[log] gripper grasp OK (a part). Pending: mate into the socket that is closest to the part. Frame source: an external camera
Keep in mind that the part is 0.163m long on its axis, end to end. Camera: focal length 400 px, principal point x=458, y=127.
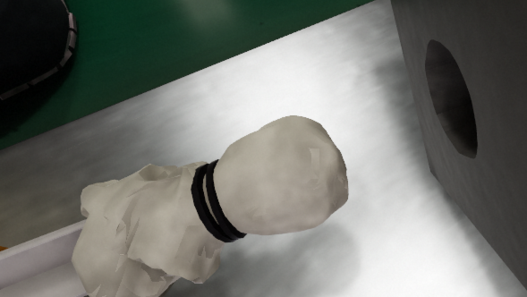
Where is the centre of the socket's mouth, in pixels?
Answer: x=449, y=101
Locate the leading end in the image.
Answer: x=341, y=157
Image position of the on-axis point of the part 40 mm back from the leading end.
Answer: x=98, y=253
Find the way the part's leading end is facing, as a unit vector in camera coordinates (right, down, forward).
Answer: [0.91, -0.37, 0.19]
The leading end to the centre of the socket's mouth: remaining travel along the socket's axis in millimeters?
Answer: 23.4 mm
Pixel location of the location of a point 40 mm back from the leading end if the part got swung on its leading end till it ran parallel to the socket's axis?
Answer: x=72, y=249
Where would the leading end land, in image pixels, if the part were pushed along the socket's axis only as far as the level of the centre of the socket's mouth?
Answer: x=460, y=117
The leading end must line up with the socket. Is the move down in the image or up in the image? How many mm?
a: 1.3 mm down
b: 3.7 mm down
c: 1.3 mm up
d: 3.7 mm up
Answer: d
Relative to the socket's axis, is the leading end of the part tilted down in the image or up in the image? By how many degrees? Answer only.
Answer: Up, 3°
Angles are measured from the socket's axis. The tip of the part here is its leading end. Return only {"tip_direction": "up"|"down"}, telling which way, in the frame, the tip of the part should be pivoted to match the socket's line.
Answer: {"tip_direction": "down"}
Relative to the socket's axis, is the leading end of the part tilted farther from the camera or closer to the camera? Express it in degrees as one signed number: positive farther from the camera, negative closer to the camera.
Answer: -7
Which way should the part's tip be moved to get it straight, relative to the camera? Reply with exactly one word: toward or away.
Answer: away
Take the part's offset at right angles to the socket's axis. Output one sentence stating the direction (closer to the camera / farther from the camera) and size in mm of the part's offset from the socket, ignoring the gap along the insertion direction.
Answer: The part is 3.7 mm closer to the camera.
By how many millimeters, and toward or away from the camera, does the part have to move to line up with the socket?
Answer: 3.7 mm away from the camera.
